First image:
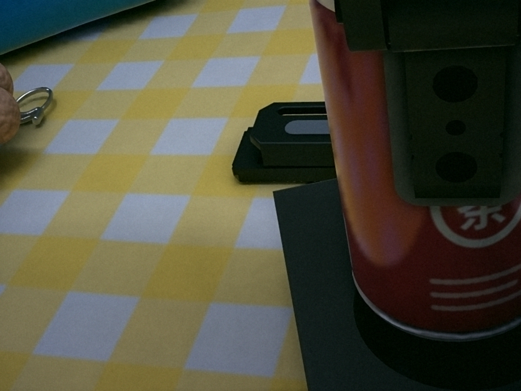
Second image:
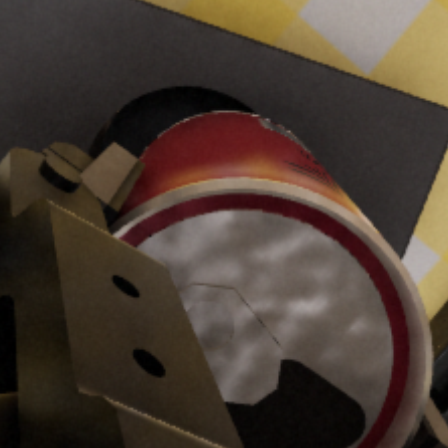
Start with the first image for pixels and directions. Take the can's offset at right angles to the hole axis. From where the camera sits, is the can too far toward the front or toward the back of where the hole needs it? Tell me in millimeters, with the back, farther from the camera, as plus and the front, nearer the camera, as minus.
+11.2 mm

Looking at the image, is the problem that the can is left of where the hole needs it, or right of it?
It's left of it.

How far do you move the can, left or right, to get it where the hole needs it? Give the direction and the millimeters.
1.5 mm right

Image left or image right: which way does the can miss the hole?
Image left
